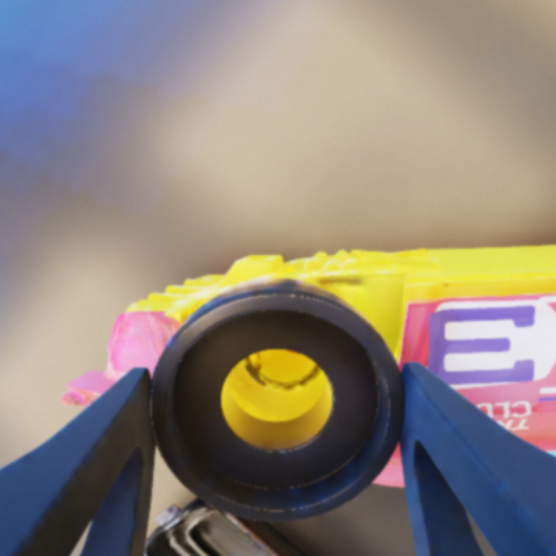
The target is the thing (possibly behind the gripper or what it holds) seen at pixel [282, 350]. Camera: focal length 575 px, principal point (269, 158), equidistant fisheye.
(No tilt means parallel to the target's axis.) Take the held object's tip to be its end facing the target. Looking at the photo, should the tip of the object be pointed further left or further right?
It should be pointed further right.

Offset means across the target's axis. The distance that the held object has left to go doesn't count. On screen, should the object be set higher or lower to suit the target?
higher
